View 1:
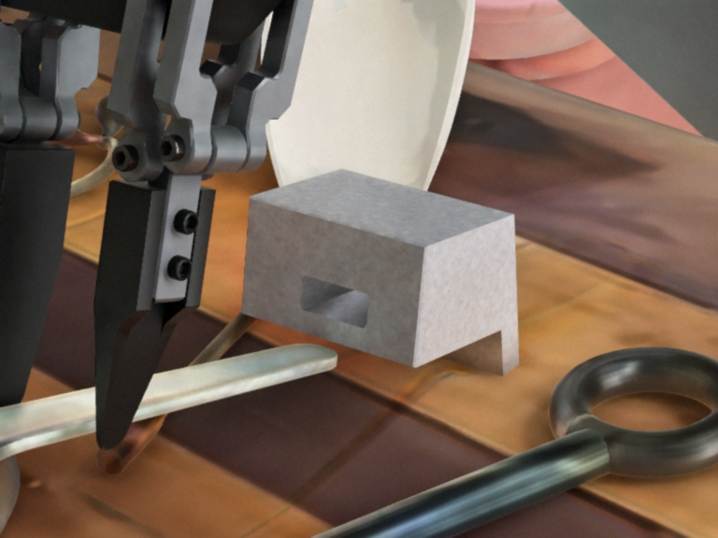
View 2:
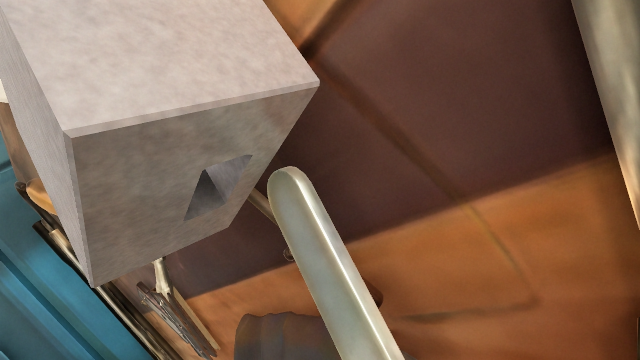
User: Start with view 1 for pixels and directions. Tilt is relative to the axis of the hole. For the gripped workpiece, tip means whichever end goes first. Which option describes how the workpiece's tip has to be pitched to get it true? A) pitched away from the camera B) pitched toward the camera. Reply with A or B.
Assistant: A
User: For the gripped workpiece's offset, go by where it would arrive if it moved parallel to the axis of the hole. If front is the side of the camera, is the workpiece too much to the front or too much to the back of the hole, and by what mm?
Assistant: Too much to the back, 7.8 mm.
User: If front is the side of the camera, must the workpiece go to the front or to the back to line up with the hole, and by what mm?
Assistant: To the front, 7.8 mm.
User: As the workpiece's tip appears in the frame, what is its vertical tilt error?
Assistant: Tip tilted down
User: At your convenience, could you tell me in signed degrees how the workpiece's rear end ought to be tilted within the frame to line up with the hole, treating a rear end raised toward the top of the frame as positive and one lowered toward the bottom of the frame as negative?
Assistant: -6°
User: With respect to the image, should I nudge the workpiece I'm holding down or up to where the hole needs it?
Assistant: up
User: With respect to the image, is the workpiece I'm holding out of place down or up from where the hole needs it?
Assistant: down
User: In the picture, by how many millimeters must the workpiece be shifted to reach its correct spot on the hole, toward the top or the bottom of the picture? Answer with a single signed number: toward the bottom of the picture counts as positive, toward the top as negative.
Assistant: -11.4 mm
